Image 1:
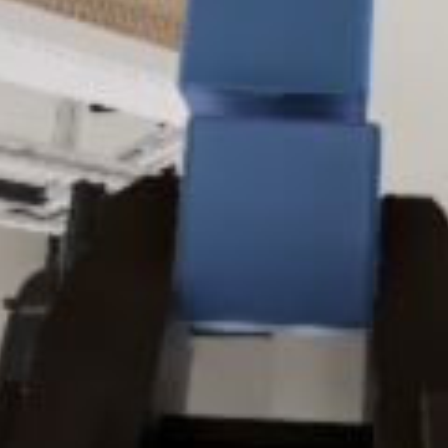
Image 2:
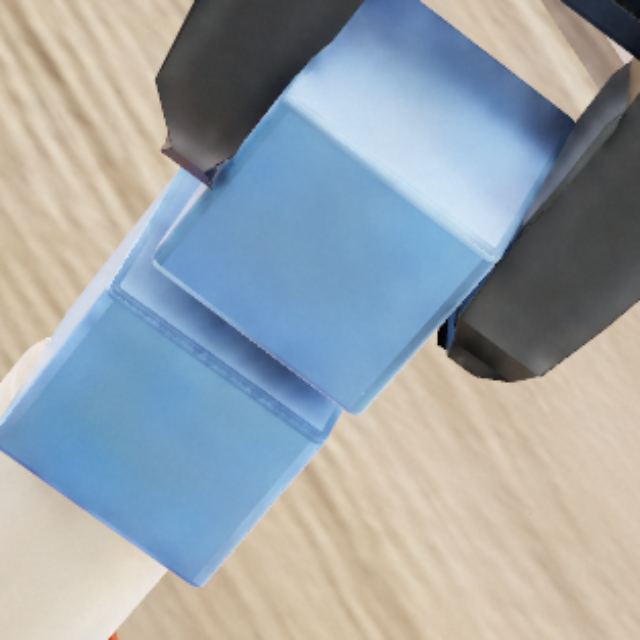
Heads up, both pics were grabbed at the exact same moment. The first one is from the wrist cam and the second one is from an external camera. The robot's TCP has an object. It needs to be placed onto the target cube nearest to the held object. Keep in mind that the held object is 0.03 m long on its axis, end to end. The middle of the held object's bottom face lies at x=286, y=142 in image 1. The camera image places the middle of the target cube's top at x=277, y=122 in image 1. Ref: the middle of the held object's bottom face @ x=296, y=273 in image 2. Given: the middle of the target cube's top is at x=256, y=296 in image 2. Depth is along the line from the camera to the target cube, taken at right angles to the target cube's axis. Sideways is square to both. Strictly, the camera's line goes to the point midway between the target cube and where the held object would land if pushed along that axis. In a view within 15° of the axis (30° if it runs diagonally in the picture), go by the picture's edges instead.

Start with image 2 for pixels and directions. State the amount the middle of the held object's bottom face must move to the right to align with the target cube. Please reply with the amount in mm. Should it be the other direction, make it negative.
-1.8
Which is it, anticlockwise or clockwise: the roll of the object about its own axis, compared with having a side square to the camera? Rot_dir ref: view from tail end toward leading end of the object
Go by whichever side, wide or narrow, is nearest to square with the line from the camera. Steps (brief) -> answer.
Across its leading end, its midline runs from x=192, y=194 to x=399, y=351
Square to the camera, that would run from x=196, y=189 to x=395, y=357
So it's rolled about 5° anticlockwise
Answer: Anticlockwise
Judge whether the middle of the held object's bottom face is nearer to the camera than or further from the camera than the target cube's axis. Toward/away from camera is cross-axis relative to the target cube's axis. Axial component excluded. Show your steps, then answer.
Image 2: leading end at x=296, y=273, target cube at x=256, y=296
Image 1: leading end at x=286, y=142, target cube at x=277, y=122
Let g be the gap along the axis, d the offset away from image 2's camera, and s the offset to the right in image 2
s ≈ 1.8 mm
In image 2 it looks 4.8 mm out along the axis: 0.79 g + 0.61 d = 4.8
In image 1 it looks 3.2 mm out along the axis: 0.95 g - 0.33 d = 3.2
Solving: g = 4.2 mm, d = 2.4 mm
Answer: Further
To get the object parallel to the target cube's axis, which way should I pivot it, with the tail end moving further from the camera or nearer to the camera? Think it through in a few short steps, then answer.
If it were straight, the object would be seen about 53° from end-on
It's seen about 51° from end-on
Its tail end leans 53 - 51 = 2° nearer to the camera, so its leading end points further from the camera
Answer: Further
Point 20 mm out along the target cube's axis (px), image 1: x=268, y=239
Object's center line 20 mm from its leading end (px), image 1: x=280, y=264
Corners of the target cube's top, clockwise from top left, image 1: x=173, y=86, x=370, y=96, x=363, y=152, x=201, y=143
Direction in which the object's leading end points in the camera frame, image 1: [0.05, -0.98, 0.20]
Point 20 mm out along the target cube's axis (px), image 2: x=348, y=184
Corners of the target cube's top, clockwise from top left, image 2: x=188, y=154, x=400, y=307, x=327, y=444, x=106, y=285
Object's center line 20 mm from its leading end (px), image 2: x=388, y=165
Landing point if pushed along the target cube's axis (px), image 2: x=277, y=296
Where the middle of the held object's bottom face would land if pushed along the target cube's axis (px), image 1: x=288, y=118
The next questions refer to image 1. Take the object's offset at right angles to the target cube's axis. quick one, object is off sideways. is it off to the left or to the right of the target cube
to the right
